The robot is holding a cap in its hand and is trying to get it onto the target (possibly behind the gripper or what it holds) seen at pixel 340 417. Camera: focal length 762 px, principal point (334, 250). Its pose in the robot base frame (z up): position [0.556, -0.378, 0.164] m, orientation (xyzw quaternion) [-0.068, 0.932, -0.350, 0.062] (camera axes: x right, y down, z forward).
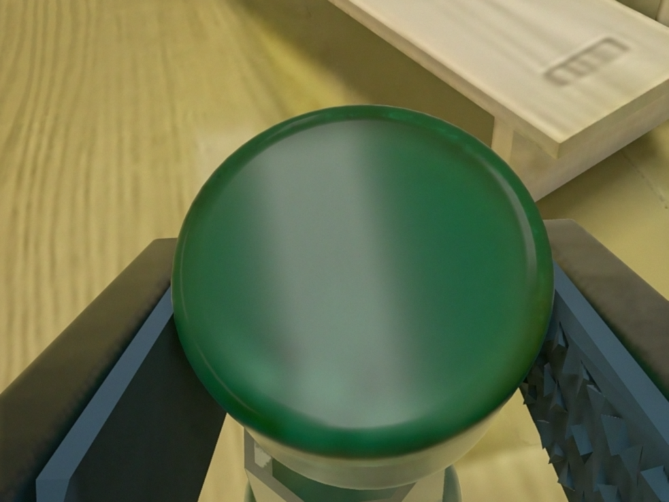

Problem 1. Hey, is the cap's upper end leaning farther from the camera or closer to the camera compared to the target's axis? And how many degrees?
17° closer
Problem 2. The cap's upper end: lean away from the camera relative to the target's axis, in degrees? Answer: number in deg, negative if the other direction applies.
-17
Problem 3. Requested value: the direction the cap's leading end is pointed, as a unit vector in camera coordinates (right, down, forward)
[0.06, 0.42, 0.91]
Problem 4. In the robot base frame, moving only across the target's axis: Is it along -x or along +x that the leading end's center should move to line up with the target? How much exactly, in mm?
4.2 mm +x
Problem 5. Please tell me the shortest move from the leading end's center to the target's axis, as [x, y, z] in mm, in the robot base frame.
[4.2, 0.4, 0.0]
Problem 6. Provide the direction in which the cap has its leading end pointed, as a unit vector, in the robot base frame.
[0.05, -0.28, -0.96]
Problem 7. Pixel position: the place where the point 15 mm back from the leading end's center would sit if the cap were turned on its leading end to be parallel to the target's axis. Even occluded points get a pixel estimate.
(360, 253)
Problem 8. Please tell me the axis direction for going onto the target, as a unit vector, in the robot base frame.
[0.00, 0.00, -1.00]
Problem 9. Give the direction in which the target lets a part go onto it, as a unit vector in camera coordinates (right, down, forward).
[0.07, 0.66, 0.75]
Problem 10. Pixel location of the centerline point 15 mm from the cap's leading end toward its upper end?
(361, 290)
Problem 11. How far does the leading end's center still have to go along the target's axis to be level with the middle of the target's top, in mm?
19.0 mm
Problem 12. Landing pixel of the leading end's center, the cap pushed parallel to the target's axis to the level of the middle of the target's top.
(371, 418)
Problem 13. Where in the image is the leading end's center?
(366, 338)
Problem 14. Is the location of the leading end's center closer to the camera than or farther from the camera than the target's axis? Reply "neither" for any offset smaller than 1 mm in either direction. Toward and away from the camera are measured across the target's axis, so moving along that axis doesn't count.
neither
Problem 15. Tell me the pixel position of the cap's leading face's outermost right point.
(512, 323)
